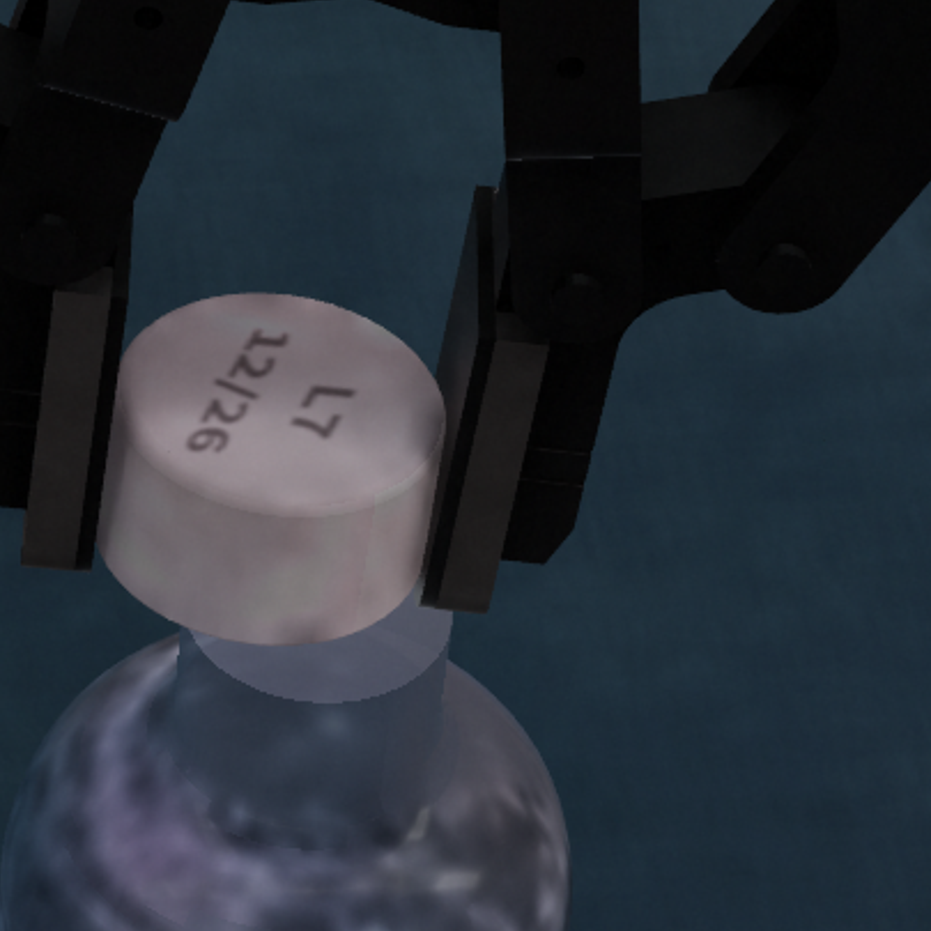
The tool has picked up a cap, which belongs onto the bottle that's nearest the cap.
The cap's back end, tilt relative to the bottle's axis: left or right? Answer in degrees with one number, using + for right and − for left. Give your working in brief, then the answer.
Leading end at [258, 533]
10 mm back along its center line: [271, 455]
If it were straight, that would be at [265, 457]
The difference has a component of 5.6 px right
At about 10.55 px/mm, that's 5.6 / 10.55 = 0.5 mm
Its back end leans asin(0.5 / 10) = 3° that way, so its leading end points left
Answer: 3

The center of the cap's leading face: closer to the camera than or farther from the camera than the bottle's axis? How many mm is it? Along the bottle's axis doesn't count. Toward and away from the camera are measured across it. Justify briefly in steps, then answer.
Leading end at [258, 533], bottle at [317, 605]
Gap along the axis ≈ 5.0 mm
Pushed straight on, it lands at [255, 569]
Its miss has a component of 29.6 px farther from the camera
Scale that way ≈ 7.25 px/mm
Offset = 29.6 / 7.25 = 4.1 mm
Answer: farther, 4.1 mm

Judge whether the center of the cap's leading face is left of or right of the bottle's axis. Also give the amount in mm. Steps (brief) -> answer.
Leading end at [258, 533], bottle at [317, 605]
Gap along the axis ≈ 5.0 mm
Pushed straight on, it lands at [255, 569]
Its miss has a component of 65.3 px left
Scale that way ≈ 10.37 px/mm
Offset = 65.3 / 10.37 = 6.3 mm
Answer: left, 6.3 mm

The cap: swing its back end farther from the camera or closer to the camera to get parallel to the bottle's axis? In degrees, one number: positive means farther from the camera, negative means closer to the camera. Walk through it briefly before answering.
If it were straight, the cap would be seen about 46° from end-on
It's seen about 49° from end-on
Its back end leans 49 - 46 = 3° farther from the camera, so its leading end points closer to the camera
Answer: -3

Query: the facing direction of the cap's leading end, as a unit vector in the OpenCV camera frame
[-0.17, 0.75, 0.64]
